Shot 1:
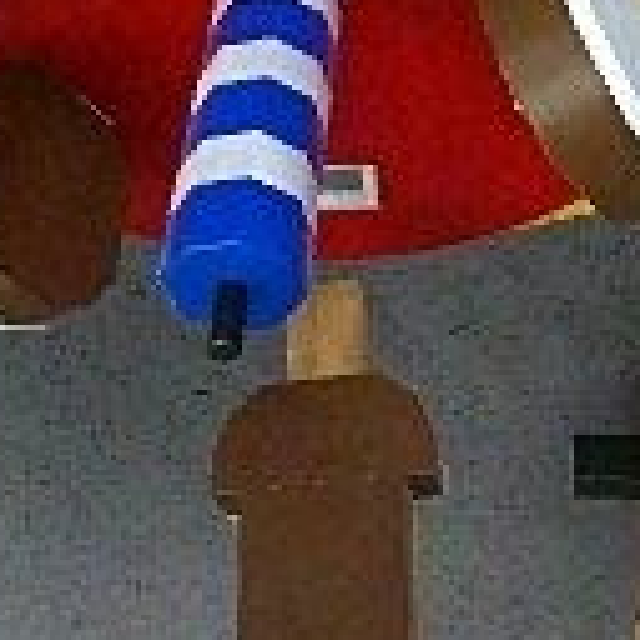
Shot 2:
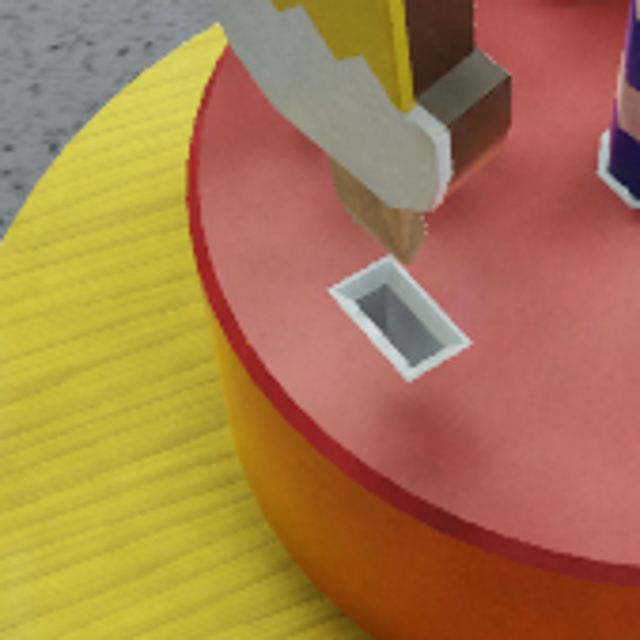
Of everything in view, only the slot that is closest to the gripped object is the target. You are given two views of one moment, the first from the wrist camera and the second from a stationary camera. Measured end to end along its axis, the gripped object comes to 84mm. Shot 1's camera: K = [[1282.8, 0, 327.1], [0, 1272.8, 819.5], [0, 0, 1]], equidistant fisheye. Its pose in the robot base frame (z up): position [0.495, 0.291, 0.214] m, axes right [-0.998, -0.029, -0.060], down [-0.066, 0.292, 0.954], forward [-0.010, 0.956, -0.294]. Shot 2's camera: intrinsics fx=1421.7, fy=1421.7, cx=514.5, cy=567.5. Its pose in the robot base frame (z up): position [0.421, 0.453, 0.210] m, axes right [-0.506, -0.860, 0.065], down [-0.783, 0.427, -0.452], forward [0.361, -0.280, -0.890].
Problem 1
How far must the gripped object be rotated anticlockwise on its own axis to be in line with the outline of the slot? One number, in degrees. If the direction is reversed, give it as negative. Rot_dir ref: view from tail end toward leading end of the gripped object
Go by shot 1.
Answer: -7
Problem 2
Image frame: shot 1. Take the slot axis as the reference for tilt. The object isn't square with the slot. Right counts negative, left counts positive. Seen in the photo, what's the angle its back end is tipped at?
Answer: -4°
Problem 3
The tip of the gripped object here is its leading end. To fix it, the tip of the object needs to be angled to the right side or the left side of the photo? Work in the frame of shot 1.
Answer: It needs to be angled to the right side.
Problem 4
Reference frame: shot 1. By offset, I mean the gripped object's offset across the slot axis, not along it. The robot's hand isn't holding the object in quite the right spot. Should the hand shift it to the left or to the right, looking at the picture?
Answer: It should shift it to the left.
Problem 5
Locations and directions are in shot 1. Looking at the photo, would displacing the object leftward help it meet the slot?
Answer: Yes
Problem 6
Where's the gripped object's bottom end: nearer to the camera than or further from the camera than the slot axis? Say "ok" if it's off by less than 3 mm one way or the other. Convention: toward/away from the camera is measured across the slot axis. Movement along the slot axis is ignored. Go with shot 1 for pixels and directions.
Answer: ok
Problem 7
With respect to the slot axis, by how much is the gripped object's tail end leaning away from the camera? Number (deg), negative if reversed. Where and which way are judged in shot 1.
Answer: 7
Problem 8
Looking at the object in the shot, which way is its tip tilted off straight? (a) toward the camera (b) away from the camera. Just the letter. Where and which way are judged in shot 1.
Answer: a
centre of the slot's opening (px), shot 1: [322, 188]
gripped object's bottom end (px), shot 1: [327, 283]
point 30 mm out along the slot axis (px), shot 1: [306, 365]
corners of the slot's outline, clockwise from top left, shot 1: [273, 174], [366, 171], [370, 202], [280, 205]
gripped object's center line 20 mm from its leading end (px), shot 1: [328, 421]
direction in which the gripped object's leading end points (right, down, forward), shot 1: [0.00, -0.98, 0.18]
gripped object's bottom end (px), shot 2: [384, 240]
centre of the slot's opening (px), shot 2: [399, 316]
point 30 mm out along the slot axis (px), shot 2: [396, 97]
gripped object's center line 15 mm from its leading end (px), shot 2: [368, 136]
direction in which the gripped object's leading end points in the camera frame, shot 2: [0.00, 0.35, 0.94]
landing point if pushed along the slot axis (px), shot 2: [387, 337]
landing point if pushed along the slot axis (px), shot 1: [334, 201]
